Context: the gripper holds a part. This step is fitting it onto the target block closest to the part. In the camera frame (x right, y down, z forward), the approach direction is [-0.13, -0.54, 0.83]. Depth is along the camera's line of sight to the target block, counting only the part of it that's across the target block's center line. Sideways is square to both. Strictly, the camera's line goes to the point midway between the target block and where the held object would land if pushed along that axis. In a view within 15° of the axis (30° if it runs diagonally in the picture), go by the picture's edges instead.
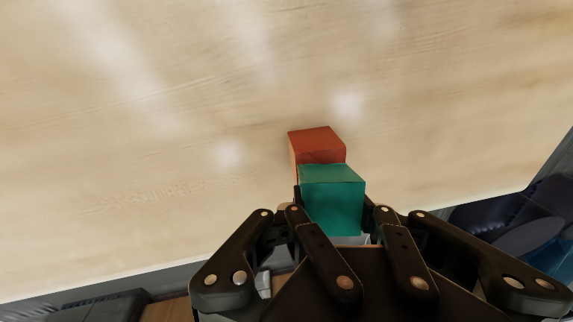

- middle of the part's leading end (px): (321, 186)
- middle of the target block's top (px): (321, 171)
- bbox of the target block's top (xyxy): [294, 145, 347, 194]
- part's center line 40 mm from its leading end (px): (330, 207)
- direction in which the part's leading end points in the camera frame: [0.01, -0.26, 0.96]
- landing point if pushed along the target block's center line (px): (317, 176)
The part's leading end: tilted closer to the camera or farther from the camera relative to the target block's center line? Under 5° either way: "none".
farther
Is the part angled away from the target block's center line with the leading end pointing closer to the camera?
no
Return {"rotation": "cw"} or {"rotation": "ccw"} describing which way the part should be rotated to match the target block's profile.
{"rotation": "ccw"}
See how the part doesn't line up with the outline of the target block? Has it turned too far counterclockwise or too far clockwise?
clockwise
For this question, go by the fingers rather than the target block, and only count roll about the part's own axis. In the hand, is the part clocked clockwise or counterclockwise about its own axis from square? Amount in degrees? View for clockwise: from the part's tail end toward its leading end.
counterclockwise, 2°
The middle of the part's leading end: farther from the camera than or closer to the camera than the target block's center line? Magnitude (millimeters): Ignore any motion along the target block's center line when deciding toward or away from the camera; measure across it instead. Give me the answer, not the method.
farther, 4.6 mm
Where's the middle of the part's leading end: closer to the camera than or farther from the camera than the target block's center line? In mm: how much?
farther, 4.6 mm
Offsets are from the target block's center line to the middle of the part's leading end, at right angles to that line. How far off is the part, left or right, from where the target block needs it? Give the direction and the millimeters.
5.5 mm left
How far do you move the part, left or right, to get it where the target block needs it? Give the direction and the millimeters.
5.5 mm right
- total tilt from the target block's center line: 19°
